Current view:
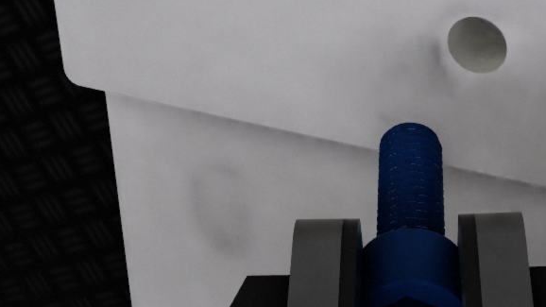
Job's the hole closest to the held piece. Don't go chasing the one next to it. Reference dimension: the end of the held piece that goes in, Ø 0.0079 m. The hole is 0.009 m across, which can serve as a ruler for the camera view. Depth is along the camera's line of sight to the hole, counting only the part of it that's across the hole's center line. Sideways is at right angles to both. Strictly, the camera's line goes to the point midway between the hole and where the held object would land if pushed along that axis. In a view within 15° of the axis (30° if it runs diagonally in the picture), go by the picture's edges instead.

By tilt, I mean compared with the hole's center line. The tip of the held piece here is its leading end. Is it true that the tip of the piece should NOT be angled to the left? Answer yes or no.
yes
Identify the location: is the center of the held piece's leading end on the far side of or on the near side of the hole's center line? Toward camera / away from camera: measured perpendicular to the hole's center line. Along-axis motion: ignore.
far side
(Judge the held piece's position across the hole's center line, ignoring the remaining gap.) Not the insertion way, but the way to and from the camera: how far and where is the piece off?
1.3 mm too far from the camera
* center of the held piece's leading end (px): (410, 146)
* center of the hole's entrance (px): (476, 45)
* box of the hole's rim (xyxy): [447, 17, 506, 73]
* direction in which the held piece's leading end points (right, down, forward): [-0.01, -0.60, 0.80]
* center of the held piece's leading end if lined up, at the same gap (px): (409, 134)
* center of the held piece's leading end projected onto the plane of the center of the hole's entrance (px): (477, 56)
